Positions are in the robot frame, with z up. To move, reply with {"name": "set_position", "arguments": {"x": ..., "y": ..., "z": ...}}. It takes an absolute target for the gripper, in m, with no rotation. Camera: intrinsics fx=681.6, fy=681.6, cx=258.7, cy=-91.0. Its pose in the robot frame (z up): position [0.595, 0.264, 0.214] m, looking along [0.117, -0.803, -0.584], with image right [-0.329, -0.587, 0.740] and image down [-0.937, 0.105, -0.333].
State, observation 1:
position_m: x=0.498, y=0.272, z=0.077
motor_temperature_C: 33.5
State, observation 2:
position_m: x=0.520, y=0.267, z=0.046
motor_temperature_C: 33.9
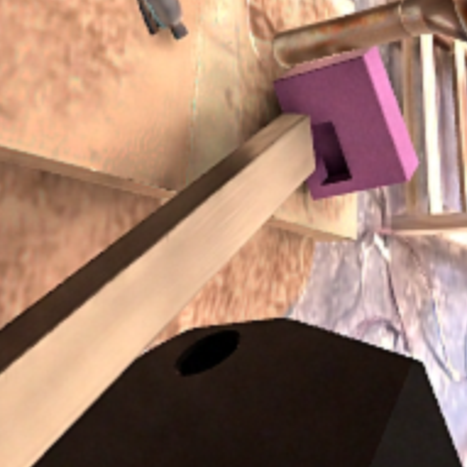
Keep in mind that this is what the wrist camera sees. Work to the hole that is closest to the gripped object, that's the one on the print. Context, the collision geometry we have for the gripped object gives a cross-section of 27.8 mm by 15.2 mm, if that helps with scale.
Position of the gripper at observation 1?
x=0.498, y=0.272, z=0.077
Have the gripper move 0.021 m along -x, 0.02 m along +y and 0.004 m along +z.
{"name": "set_position", "arguments": {"x": 0.499, "y": 0.287, "z": 0.050}}
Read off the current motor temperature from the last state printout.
33.9 C
